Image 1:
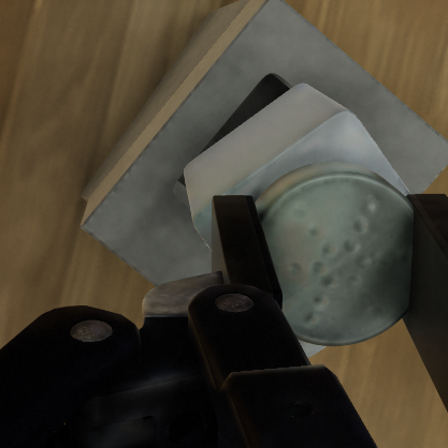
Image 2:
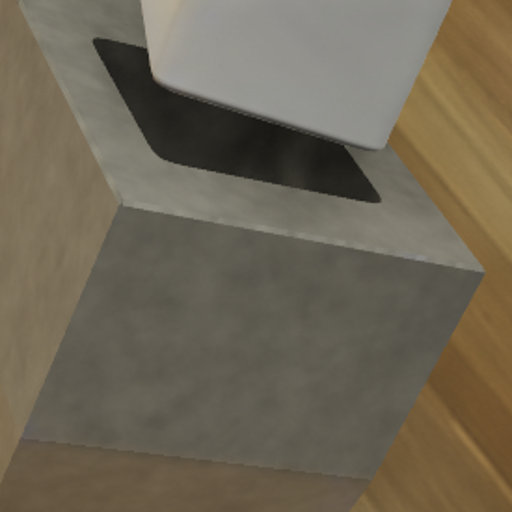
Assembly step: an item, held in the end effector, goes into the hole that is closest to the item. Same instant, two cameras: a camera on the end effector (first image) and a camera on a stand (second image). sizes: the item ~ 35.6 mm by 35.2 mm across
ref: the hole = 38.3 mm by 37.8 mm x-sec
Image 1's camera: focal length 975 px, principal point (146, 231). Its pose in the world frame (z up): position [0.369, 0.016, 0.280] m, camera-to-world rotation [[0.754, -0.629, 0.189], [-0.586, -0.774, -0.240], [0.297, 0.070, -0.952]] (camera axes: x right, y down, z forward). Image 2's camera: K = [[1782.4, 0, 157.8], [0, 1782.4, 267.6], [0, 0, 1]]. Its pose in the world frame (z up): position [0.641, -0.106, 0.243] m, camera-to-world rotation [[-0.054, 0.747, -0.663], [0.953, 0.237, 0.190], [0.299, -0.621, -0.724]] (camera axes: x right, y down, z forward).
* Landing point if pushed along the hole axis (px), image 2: (235, 119)
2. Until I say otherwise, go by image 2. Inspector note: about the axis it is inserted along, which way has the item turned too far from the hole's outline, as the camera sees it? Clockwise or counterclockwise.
clockwise
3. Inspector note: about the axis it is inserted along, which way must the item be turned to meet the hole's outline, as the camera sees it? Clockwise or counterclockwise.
counterclockwise
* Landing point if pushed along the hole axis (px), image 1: (280, 179)
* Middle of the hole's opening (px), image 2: (234, 118)
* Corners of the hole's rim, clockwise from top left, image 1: (270, 67), (392, 169), (288, 287), (168, 191)
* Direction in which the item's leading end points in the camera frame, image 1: [0.00, -0.24, 0.97]
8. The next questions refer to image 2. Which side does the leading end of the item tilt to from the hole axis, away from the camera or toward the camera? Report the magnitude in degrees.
0°
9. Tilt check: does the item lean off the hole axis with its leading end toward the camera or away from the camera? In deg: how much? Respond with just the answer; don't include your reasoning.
0°
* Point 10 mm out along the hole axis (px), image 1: (285, 187)
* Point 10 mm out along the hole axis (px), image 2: (259, 60)
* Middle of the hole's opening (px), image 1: (280, 180)
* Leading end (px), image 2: (254, 76)
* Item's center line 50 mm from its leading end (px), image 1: (322, 239)
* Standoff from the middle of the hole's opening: 7.6 mm
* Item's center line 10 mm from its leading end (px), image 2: (279, 16)
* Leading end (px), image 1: (284, 184)
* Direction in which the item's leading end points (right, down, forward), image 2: [-0.34, 0.83, 0.45]
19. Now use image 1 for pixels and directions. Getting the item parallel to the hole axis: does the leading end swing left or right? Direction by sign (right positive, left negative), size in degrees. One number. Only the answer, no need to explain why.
0
